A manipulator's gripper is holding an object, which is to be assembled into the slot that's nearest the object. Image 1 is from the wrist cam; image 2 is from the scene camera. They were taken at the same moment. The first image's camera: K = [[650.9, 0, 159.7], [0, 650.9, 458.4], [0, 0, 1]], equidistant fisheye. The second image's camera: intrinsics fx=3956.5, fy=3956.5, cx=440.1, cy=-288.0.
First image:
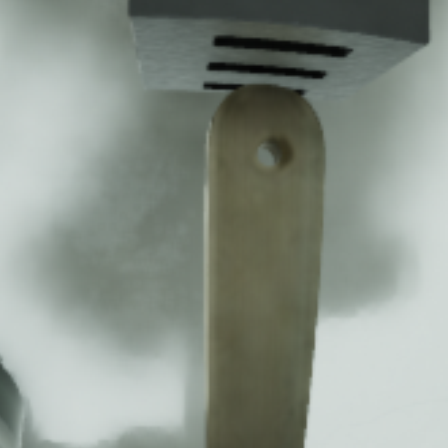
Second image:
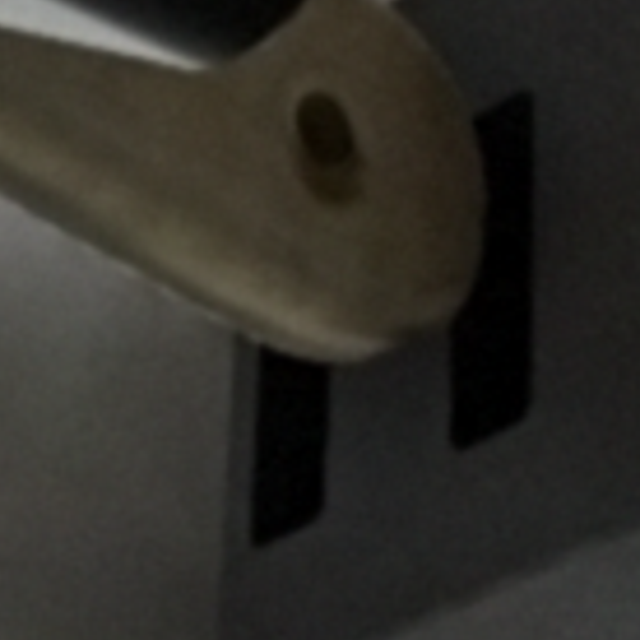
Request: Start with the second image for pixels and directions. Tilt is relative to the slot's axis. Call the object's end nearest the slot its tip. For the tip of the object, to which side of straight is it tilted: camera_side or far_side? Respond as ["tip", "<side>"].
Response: ["tip", "far_side"]

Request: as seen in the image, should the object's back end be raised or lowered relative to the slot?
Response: it should be lowered.

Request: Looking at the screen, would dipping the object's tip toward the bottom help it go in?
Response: No

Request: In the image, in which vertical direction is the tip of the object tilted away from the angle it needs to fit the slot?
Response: Down

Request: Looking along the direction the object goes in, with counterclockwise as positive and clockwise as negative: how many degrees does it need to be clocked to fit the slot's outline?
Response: 4°

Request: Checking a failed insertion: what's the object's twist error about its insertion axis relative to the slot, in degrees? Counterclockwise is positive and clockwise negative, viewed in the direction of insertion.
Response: -4°
